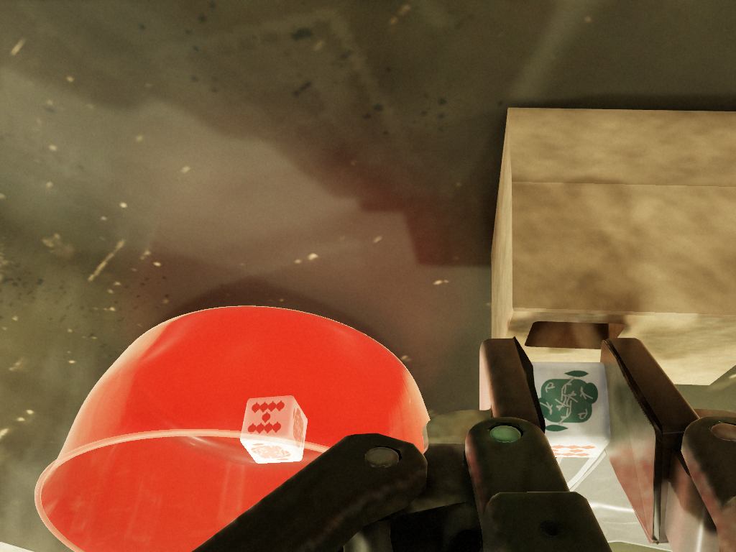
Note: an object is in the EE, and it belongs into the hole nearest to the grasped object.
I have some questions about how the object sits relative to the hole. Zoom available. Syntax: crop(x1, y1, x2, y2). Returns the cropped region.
crop(450, 240, 680, 470)
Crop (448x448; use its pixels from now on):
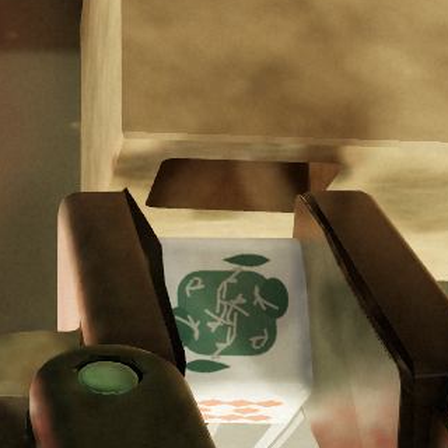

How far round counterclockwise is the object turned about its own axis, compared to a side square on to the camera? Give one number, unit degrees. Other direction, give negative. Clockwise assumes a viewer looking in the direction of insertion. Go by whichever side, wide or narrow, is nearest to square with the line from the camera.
-7

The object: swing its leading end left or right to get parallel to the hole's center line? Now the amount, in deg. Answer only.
1° right

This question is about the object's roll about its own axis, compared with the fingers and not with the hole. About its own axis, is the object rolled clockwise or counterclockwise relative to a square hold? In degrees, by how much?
4° counterclockwise

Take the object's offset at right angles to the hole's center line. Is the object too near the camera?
No

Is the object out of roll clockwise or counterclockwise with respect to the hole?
Counterclockwise

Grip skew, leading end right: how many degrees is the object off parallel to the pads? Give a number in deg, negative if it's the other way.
1

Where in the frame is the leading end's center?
x=213, y=255

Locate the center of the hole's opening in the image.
x=239, y=186

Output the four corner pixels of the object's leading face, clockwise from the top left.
x=139, y=233, x=305, y=234, x=281, y=276, x=129, y=275

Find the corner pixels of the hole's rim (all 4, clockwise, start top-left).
x=163, y=157, x=345, y=163, x=308, y=213, x=143, y=207

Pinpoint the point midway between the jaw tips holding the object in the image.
x=211, y=282

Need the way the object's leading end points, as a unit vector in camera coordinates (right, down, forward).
[0.03, -0.93, 0.37]

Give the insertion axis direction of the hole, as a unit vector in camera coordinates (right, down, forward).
[0.05, -0.93, 0.35]

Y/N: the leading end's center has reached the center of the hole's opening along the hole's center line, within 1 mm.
No

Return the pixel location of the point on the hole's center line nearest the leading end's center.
x=241, y=249

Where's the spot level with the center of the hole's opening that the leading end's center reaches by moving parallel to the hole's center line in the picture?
x=211, y=194
